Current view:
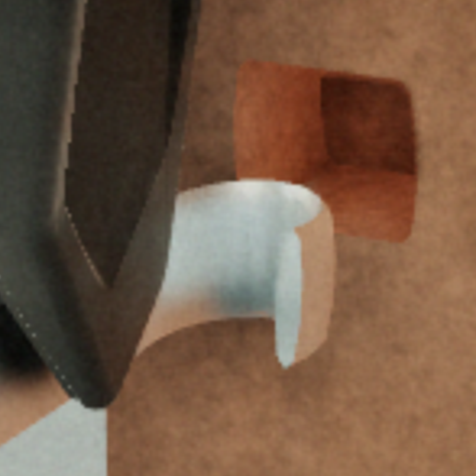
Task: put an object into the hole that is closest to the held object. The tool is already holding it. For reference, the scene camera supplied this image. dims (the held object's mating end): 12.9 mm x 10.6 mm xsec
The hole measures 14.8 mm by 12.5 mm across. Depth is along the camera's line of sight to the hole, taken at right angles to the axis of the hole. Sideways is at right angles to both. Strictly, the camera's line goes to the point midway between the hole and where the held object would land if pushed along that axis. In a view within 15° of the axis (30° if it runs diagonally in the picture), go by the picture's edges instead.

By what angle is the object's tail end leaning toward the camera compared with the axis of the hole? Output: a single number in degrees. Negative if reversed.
1
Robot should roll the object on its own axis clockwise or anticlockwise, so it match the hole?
anticlockwise
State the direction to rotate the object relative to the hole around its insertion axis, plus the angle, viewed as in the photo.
counterclockwise, 3°
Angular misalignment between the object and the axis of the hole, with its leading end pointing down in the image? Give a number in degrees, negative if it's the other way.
1
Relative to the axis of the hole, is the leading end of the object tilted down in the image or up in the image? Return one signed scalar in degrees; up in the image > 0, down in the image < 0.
-1
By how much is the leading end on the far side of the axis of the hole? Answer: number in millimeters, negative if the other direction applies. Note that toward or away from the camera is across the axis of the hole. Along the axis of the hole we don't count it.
6
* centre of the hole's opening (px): (324, 150)
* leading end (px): (290, 248)
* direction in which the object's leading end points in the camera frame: [0.43, -0.23, 0.87]
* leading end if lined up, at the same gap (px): (312, 159)
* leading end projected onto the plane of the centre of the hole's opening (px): (303, 240)
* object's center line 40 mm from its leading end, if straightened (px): (27, 426)
